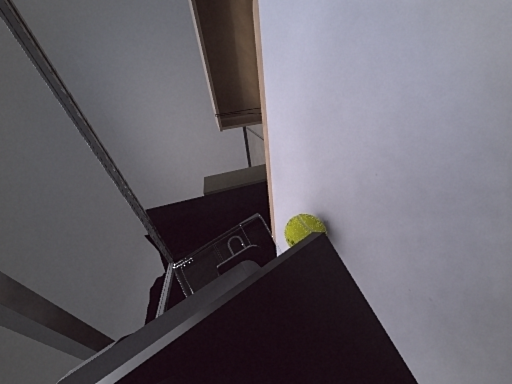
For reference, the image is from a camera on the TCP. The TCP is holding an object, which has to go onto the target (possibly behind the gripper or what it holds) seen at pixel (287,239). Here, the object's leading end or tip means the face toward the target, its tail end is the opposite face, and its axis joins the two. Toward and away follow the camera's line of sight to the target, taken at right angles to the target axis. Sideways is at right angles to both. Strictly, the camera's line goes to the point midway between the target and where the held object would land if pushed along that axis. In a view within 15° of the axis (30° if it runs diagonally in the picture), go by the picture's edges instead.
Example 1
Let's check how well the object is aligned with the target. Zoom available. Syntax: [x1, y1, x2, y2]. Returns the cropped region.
[210, 140, 430, 360]
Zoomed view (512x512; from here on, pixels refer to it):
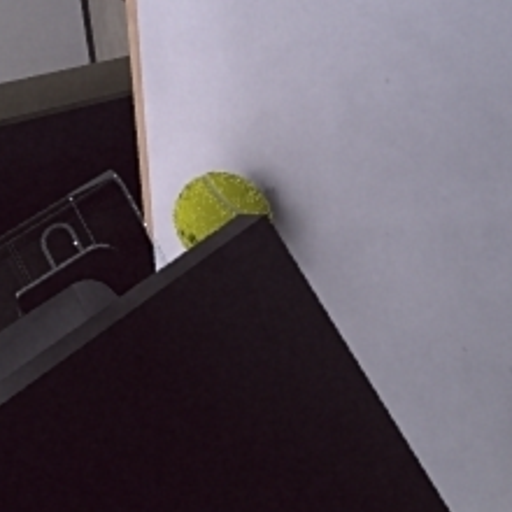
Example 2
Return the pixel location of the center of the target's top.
[179, 231]
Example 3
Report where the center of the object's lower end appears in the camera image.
[115, 251]
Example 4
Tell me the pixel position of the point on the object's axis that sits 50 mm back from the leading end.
[48, 294]
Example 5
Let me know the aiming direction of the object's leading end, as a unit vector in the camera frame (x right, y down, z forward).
[0.85, -0.46, 0.26]
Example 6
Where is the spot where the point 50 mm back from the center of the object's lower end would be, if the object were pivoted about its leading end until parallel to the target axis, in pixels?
[41, 274]
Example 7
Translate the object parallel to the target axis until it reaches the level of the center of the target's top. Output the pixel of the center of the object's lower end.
[180, 230]
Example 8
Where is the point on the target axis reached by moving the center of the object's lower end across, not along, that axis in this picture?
[114, 251]
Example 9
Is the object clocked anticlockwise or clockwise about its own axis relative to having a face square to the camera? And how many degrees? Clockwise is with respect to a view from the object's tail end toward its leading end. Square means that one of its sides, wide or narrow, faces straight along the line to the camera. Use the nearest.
Clockwise, 11°
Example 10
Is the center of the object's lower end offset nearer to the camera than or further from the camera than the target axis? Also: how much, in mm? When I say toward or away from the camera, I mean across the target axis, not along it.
Unclear from this view: somewhere between 14.0 mm nearer and 11.0 mm further. A closer look or another angle would help.
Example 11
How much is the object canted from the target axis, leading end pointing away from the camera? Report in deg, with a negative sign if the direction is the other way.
0
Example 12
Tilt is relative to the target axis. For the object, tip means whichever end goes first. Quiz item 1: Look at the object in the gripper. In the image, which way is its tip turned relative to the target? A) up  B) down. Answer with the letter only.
A
